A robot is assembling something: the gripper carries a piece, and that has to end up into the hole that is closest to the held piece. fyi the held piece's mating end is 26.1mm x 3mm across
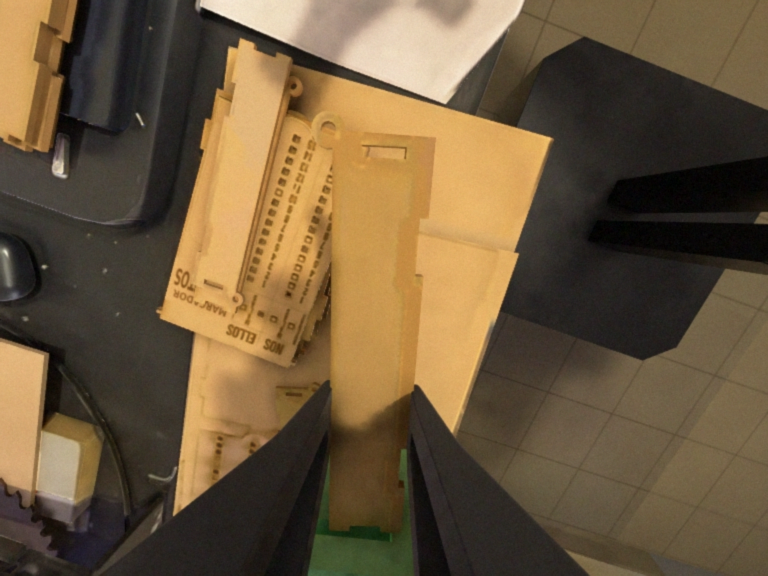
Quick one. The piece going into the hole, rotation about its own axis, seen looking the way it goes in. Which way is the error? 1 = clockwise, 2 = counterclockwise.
2
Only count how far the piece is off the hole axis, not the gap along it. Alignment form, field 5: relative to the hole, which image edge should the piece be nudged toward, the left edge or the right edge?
Left edge
